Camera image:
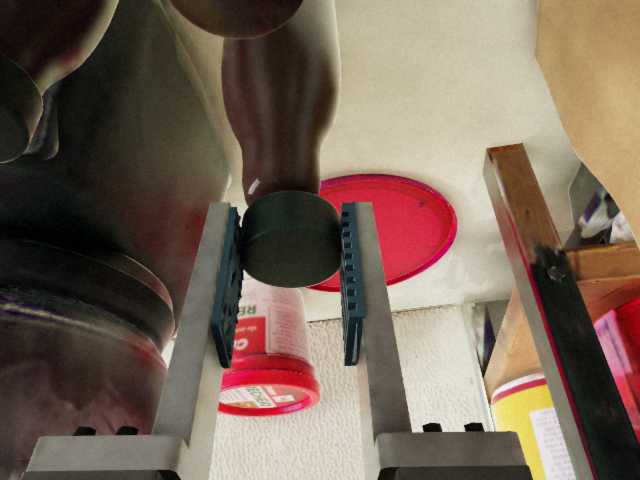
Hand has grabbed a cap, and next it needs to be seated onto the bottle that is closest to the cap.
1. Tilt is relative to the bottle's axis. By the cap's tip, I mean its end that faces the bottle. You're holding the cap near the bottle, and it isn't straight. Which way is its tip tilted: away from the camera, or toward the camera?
away
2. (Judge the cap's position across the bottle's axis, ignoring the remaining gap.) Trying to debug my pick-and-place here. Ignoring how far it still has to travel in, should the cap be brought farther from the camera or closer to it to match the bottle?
Farther
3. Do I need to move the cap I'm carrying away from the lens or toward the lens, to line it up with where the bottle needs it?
I need to move it away from the lens.
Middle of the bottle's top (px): (281, 204)
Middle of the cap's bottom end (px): (291, 223)
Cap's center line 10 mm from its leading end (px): (292, 248)
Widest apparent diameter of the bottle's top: 63 px
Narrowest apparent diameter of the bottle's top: 38 px
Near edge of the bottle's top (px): (281, 183)
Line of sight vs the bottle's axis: 52.2°
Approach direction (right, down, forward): [-0.04, -0.83, 0.55]
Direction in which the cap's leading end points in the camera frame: [-0.04, -0.79, 0.61]
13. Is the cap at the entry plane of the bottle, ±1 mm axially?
No
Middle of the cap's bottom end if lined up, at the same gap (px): (281, 230)
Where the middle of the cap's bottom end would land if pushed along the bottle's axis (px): (291, 197)
